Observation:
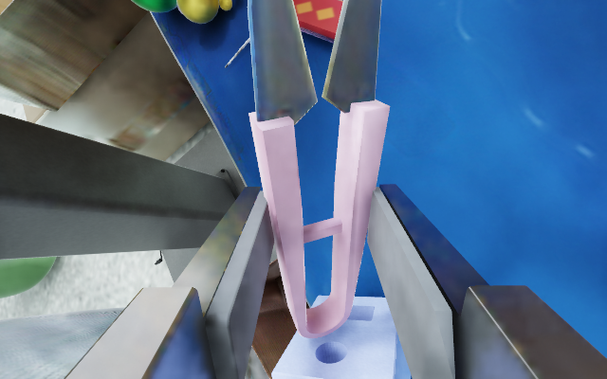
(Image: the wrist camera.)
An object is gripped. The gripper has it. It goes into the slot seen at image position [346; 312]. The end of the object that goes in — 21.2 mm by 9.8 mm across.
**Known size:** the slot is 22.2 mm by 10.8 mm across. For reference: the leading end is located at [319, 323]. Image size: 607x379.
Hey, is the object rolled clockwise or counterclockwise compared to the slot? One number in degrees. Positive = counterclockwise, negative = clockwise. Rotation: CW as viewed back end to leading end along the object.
38
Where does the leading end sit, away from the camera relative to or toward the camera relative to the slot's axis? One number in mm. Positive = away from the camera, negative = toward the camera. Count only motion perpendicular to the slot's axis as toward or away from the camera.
-18
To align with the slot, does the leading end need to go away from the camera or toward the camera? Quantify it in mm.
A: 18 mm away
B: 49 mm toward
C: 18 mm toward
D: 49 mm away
A
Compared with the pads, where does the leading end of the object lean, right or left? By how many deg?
0 degrees
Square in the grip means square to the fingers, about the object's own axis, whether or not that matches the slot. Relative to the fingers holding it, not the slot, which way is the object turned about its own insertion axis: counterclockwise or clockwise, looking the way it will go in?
Counterclockwise
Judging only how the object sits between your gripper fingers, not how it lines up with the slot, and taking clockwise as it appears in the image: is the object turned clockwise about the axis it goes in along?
No
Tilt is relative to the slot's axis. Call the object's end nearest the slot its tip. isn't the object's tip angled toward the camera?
no
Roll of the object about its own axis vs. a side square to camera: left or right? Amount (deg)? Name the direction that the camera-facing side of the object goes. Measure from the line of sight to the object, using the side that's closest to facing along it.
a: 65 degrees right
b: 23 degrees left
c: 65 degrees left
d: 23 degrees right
d
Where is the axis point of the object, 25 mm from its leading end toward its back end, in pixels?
[319, 276]
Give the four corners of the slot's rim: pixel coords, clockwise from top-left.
[324, 304], [374, 306], [371, 321], [316, 317]
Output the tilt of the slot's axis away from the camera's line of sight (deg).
60 degrees
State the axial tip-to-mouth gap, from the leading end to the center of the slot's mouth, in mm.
7 mm
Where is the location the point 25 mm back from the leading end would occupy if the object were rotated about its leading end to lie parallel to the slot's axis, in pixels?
[309, 255]
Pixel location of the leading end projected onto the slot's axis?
[343, 296]
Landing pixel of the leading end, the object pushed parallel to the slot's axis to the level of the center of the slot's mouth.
[322, 342]
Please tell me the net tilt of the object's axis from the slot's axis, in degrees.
28 degrees
